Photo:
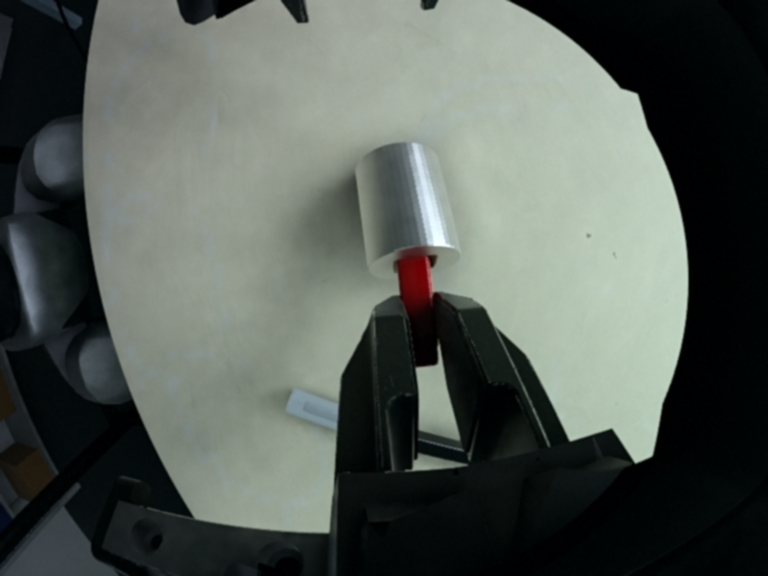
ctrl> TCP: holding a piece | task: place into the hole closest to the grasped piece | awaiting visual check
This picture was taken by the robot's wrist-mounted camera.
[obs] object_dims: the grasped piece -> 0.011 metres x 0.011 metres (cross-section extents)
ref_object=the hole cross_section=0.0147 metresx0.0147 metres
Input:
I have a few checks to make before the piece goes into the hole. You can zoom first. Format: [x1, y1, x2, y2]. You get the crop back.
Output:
[310, 220, 490, 400]
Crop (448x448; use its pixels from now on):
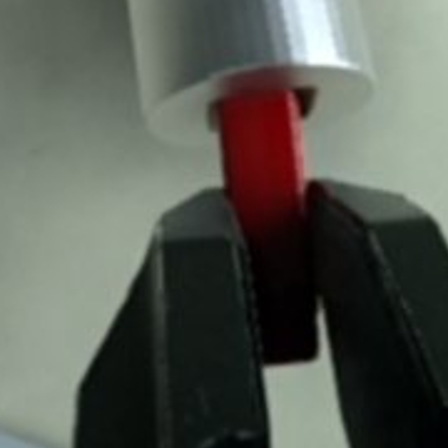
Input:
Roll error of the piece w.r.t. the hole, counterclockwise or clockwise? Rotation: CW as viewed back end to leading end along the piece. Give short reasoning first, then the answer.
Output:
Across its leading end, its midline runs from (218, 111) to (297, 101)
Matched to the hole, that would run from (218, 109) to (297, 103)
So it's rolled about 8° counterclockwise
So: Counterclockwise
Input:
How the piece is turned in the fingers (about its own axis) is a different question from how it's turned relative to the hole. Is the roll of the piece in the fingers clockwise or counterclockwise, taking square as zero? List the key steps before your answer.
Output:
Across its leading end, its midline runs from (218, 111) to (297, 101)
Square in the fingers, that would run from (218, 109) to (297, 103)
So it's rolled about 10° counterclockwise
So: Counterclockwise
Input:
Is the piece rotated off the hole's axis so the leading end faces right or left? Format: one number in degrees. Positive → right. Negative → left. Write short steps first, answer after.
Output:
Leading end at (257, 106)
30 mm back along its center line: (279, 326)
If it were straight, that would be at (294, 324)
The difference has a component of 14.5 px left
At about 7.75 px/mm, that's 14.5 / 7.75 = 1.9 mm
Its back end leans asin(1.9 / 30) = 4° that way, so its leading end points right
So: 4
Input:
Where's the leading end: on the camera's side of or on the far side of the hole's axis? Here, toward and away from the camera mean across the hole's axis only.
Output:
Camera's side
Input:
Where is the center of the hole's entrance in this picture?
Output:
(261, 110)
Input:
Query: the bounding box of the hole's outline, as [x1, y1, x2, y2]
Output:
[210, 85, 317, 133]
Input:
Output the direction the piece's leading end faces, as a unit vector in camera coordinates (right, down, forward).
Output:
[-0.07, -0.96, 0.27]
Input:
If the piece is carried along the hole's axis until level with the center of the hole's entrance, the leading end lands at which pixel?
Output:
(256, 99)
